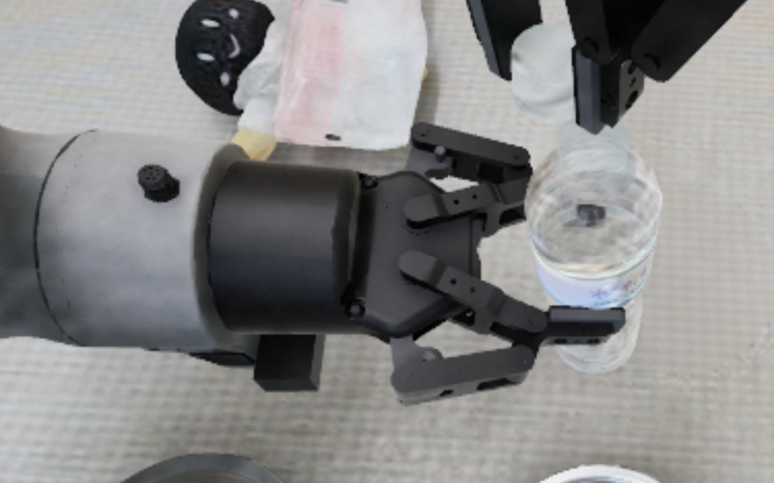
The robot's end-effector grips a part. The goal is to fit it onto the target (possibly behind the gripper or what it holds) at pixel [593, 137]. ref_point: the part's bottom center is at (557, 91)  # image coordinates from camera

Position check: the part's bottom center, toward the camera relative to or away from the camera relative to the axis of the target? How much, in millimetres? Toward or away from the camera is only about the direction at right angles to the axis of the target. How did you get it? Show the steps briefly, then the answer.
Bottom at (557, 91), target at (593, 137)
Gap along the axis ≈ 10.2 mm
Pushed straight on, it lands at (559, 111)
Its miss has a component of 27.9 px away from the camera
Scale that way ≈ 2.3 px/mm
Offset = 27.9 / 2.3 = 12.1 mm
So: 12.1 mm away
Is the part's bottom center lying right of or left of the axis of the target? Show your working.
Bottom at (557, 91), target at (593, 137)
Gap along the axis ≈ 10.2 mm
Pushed straight on, it lands at (559, 111)
Its miss has a component of 32.4 px left
Scale that way ≈ 2.85 px/mm
Offset = 32.4 / 2.85 = 11.4 mm
So: Left
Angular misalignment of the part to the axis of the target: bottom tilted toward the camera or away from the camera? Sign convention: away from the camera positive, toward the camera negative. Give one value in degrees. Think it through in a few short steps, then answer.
Bottom at (557, 91)
10 mm back along its center line: (558, 67)
If it were straight, that would be at (555, 69)
The difference has a component of 2.4 px away from the camera
At about 2.38 px/mm, that's 2.4 / 2.38 = 1.0 mm
Its rear end leans asin(1.0 / 10) = 6° that way, so its bottom points toward the camera
So: -6
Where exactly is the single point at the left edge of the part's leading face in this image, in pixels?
(511, 89)
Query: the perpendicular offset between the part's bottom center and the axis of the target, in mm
16.6
